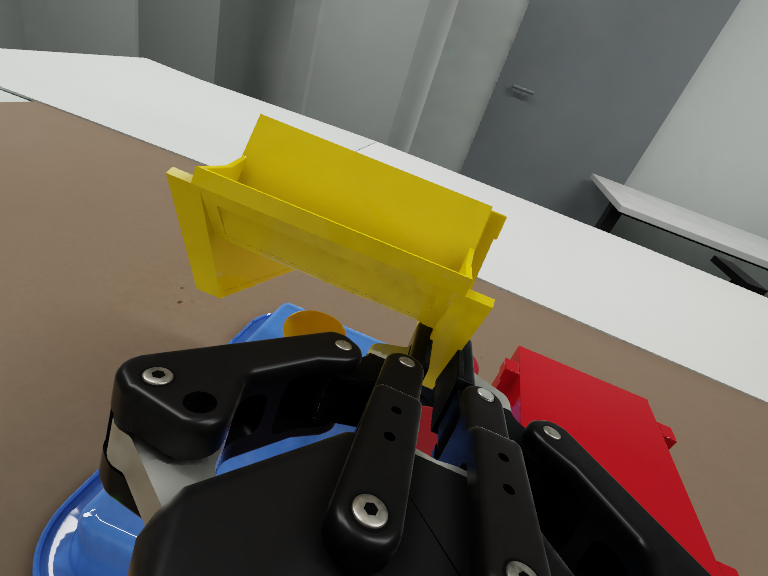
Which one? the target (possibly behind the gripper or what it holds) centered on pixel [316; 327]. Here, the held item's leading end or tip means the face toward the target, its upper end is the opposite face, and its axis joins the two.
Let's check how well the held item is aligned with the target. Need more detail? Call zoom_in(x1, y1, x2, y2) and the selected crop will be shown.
zoom_in(110, 100, 510, 500)
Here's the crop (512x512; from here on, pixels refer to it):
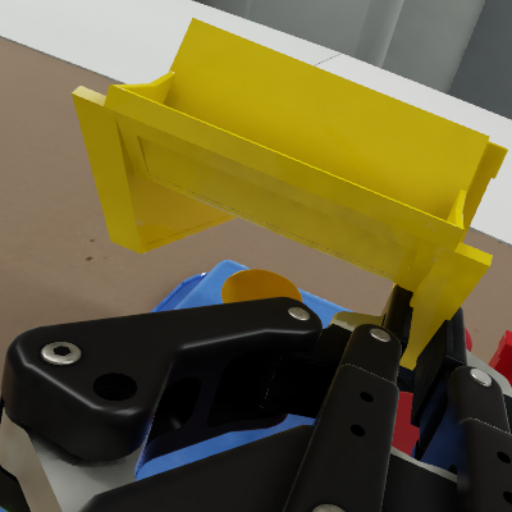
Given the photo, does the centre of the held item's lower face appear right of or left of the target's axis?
right
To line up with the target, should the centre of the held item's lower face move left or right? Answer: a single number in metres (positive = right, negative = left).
-0.0140
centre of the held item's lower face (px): (304, 260)
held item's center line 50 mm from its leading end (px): (343, 159)
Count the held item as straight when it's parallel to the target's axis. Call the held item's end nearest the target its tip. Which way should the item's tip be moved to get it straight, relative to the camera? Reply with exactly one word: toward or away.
away
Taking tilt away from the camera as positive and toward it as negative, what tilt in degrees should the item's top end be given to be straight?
-18°
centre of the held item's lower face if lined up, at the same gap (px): (275, 251)
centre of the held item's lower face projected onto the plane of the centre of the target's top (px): (292, 299)
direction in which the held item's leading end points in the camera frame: [-0.37, 0.91, 0.21]
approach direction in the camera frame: [-0.30, 0.81, 0.50]
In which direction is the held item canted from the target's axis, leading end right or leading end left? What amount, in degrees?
left, 4°
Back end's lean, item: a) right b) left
a
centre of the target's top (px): (264, 290)
